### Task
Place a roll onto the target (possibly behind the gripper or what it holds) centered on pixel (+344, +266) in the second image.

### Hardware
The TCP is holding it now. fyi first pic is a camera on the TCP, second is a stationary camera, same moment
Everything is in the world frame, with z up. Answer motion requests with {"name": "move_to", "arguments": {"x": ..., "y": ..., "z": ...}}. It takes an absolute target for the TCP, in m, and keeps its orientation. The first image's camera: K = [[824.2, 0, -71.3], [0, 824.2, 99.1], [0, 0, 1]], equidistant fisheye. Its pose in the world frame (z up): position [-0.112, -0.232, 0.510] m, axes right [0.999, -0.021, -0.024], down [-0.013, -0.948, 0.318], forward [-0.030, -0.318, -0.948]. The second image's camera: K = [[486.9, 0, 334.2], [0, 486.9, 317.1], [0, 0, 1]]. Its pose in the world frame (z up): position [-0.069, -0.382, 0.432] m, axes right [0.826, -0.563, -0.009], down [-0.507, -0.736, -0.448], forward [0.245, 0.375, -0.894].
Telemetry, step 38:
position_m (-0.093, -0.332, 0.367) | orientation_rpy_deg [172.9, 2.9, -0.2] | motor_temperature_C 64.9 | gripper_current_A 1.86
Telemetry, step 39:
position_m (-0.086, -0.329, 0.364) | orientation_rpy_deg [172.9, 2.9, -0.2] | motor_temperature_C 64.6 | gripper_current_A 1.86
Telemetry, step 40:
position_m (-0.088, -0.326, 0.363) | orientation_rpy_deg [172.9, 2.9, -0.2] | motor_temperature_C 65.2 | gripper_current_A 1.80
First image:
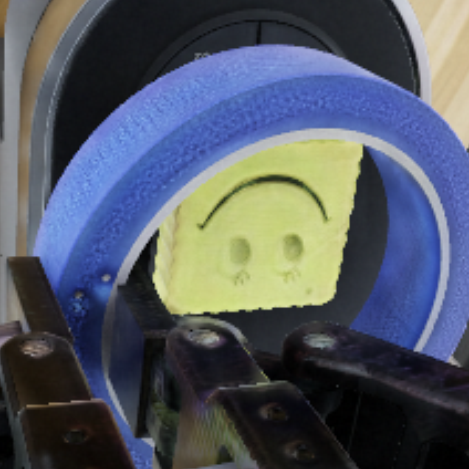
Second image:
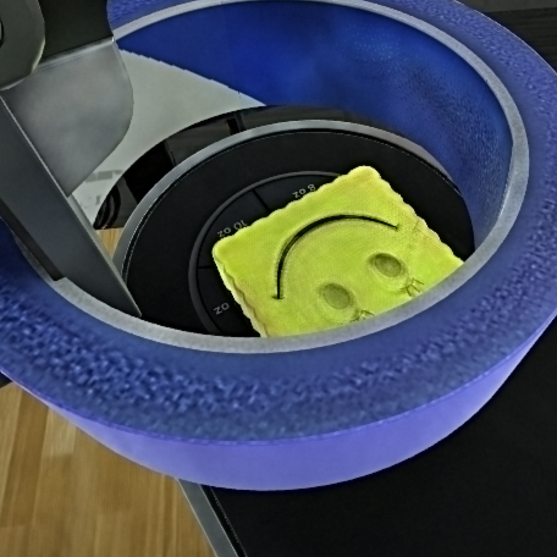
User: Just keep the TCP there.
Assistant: {"name": "move_to", "arguments": {"x": -0.088, "y": -0.326, "z": 0.363}}
